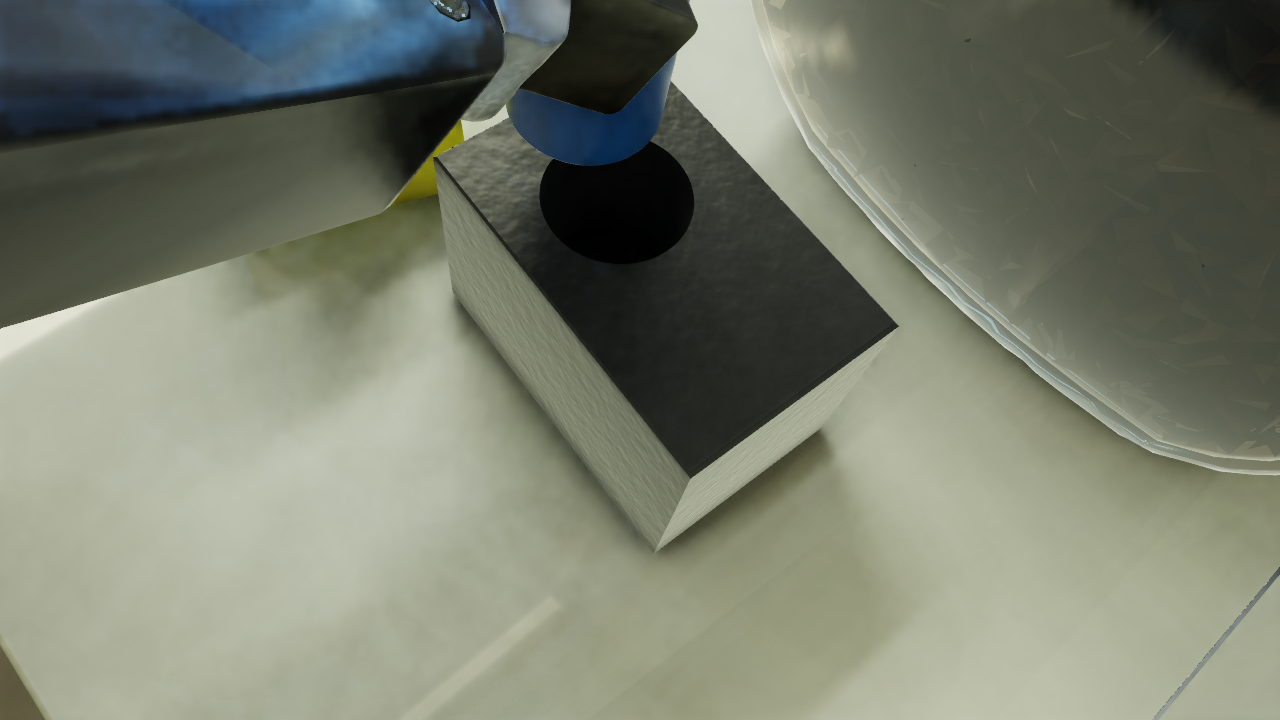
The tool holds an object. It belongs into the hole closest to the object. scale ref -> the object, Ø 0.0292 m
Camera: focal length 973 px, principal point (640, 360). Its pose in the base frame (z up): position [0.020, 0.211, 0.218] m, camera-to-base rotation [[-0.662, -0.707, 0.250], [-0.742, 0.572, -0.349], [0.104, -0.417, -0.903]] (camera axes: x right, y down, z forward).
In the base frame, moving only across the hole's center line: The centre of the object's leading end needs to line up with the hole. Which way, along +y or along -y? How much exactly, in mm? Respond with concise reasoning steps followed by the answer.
Move right ≈ 8.3 mm, along [-0.72, -0.69, 0.00]
Move farther from the camera ≈ -7.5 mm, along [0.69, -0.72, 0.00]
y: 8.3 × -0.69 + -7.5 × -0.72 = -0.3 mm
=> 0.3 mm -y
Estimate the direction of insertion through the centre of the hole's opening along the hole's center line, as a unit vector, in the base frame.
[0.00, 0.00, -1.00]
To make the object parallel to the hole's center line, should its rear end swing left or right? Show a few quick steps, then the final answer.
Leading end at (584, 102)
10 mm back along its center line: (589, 64)
If it were straight, that would be at (587, 64)
The difference has a component of 2.0 px right
At about 5.72 px/mm, that's 2.0 / 5.72 = 0.3 mm
Its rear end leans asin(0.3 / 10) = 2° that way, so its leading end points left
=> left
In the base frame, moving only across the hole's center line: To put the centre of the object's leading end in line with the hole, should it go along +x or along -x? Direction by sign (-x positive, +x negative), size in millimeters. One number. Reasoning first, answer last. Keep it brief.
Move right ≈ 8.3 mm, along [-0.72, -0.69, 0.00]
Move farther from the camera ≈ -7.5 mm, along [0.69, -0.72, 0.00]
x: 8.3 × -0.72 + -7.5 × 0.69 = -11.2 mm
=> 11.2
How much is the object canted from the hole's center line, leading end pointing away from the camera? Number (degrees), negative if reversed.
-1
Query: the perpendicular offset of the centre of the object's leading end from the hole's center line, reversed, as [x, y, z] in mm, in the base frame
[-11.2, -0.4, 0.0]
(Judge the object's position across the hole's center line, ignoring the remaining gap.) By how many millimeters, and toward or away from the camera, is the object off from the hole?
7.5 mm away from the camera.
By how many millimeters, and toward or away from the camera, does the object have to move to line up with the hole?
7.5 mm toward the camera.
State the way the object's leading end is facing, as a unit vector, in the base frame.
[0.02, 0.03, -1.00]
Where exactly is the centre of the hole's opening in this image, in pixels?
(617, 196)
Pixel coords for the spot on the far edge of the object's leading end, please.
(591, 42)
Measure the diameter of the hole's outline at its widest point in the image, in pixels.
155
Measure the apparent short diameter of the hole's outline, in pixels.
129
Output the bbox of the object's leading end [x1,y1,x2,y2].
[505, 41, 661, 167]
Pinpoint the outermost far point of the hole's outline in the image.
(623, 133)
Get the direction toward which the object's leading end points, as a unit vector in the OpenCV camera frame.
[-0.14, 0.42, 0.90]
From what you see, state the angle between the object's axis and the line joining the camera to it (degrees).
40
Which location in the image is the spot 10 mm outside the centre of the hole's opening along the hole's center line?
(621, 166)
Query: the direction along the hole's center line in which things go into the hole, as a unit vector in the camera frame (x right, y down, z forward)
[-0.10, 0.42, 0.90]
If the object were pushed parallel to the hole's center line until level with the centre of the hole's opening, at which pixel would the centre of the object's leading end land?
(579, 160)
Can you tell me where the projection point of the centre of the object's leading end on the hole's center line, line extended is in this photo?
(625, 140)
